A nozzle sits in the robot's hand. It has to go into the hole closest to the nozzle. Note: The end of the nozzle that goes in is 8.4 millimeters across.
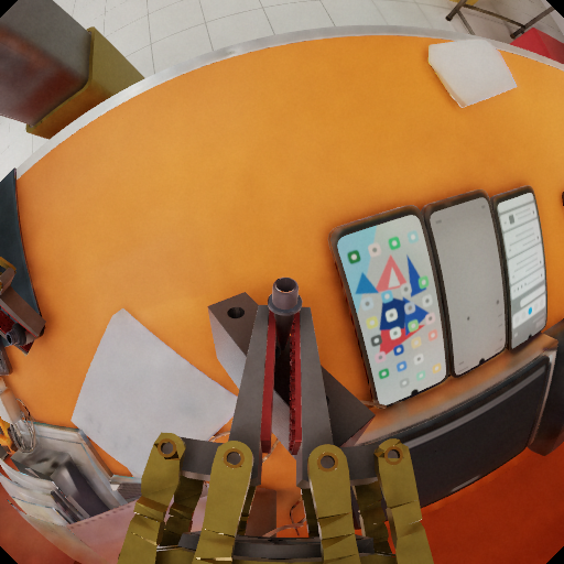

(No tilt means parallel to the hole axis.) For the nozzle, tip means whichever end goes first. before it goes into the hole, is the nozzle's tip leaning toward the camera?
no
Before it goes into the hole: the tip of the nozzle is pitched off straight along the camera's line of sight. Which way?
Away from the lens
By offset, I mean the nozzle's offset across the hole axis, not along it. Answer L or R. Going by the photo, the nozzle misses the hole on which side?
R
